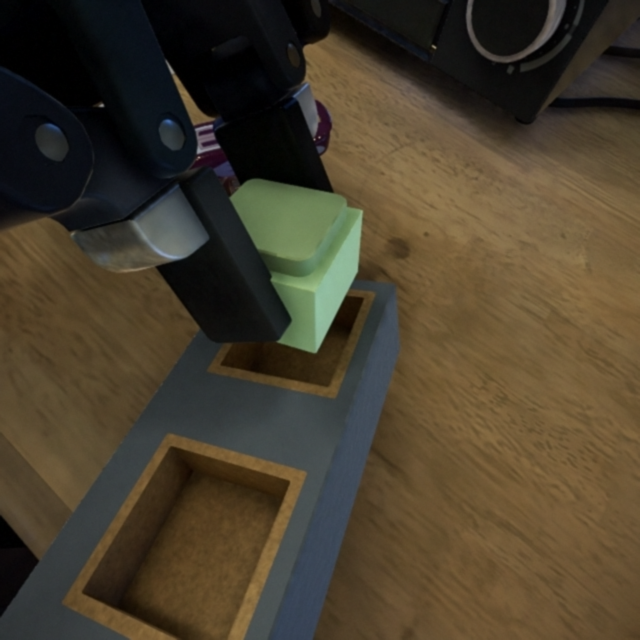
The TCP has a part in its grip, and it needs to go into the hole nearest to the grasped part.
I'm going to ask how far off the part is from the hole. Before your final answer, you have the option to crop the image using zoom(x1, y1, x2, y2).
zoom(100, 110, 430, 440)
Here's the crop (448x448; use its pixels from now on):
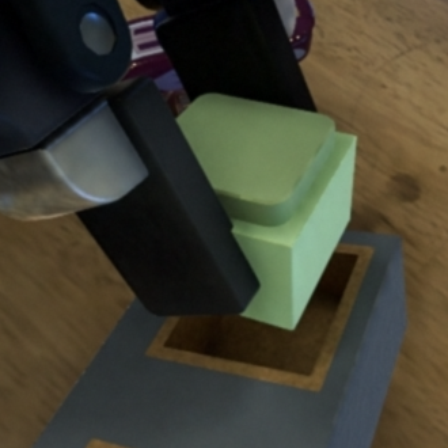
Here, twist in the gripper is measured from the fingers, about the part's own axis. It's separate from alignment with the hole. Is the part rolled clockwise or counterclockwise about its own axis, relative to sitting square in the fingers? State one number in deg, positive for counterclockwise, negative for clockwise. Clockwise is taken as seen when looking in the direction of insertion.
1.3
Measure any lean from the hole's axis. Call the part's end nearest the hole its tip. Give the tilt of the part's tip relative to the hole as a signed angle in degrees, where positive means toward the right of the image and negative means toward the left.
-9.9°
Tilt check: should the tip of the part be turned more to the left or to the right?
right
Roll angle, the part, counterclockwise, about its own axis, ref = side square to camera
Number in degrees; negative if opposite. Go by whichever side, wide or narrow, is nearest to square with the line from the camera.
-27.8
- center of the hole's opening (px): [264, 299]
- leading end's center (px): [246, 249]
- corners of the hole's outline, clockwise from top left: [228, 238], [359, 254], [310, 376], [162, 346]
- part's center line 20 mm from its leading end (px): [239, 161]
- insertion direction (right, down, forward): [0.18, 0.68, 0.71]
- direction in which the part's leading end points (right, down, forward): [0.00, 0.70, 0.72]
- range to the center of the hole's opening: 12.5 cm
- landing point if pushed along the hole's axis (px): [263, 300]
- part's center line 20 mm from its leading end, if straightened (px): [218, 163]
